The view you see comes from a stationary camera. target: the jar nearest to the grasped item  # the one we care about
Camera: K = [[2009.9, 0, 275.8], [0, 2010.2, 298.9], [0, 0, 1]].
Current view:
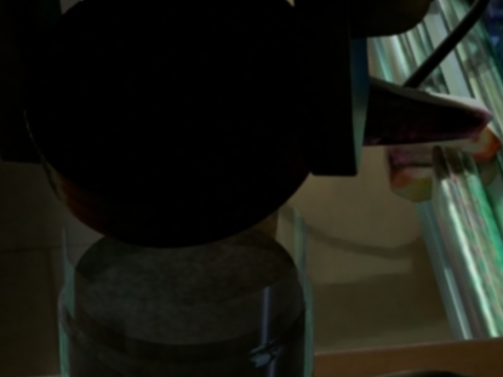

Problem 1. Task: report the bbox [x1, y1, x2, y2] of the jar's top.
[72, 215, 298, 344]
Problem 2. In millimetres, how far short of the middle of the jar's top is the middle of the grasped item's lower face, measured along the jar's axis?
28 mm
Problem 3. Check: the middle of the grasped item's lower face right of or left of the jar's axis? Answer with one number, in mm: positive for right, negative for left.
0
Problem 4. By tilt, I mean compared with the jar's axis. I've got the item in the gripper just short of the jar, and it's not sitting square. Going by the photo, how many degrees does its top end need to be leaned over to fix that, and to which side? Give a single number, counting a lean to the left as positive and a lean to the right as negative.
-9.2°
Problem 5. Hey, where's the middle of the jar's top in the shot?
[185, 276]
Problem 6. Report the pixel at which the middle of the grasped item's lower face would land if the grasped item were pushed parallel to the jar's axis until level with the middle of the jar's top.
[186, 278]
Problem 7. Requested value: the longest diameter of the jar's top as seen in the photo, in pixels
226 px
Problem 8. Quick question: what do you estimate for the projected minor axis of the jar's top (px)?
129 px
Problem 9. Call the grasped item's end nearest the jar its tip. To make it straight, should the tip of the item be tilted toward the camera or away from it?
The tip should be tilted 22.0° toward the camera.
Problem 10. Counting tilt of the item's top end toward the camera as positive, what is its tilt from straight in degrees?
22.0°
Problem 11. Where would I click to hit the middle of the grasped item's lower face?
[183, 128]
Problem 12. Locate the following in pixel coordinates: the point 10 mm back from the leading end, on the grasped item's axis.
[171, 88]
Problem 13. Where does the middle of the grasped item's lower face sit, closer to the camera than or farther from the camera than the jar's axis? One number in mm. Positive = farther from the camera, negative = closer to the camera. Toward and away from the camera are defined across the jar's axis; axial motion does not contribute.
-1
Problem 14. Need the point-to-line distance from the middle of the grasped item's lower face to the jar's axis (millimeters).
1 mm
